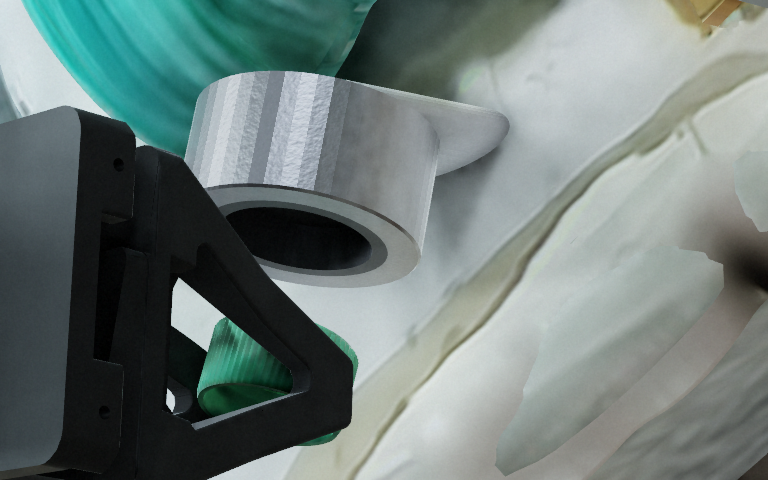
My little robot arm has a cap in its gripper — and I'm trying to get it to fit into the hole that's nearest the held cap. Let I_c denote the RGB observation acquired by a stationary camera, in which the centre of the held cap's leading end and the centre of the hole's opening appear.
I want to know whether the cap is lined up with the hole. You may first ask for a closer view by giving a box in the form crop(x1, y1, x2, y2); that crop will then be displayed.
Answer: crop(120, 140, 460, 480)
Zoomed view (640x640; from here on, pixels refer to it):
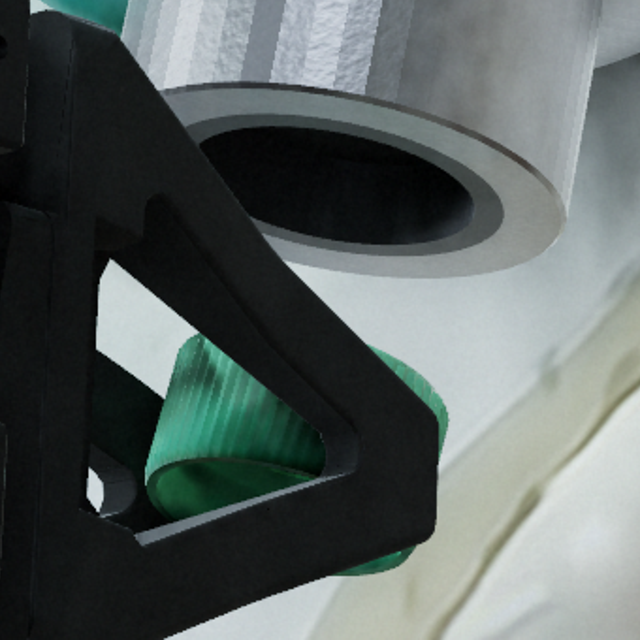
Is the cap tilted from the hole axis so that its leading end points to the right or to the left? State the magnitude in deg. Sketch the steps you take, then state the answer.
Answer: Leading end at (315,381)
10 mm back along its center line: (293,461)
If it were straight, that would be at (299,464)
The difference has a component of 5.7 px to the left
At about 8.94 px/mm, that's 5.7 / 8.94 = 0.6 mm
Its rear end leans asin(0.6 / 10) = 3° that way, so its leading end points to the right
Final answer: 3 degrees right
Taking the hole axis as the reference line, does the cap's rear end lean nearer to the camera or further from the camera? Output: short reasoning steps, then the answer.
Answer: If it were straight, the cap would be seen about 70° from end-on
It's seen about 67° from end-on
Its rear end leans 70 - 67 = 3° nearer to the camera, so its leading end points further from the camera
Final answer: nearer
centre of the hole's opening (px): (332,187)
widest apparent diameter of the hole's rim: 289 px
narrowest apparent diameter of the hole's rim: 107 px
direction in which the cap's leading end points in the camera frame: [0.22, -0.88, 0.43]
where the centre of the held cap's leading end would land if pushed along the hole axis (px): (350,196)
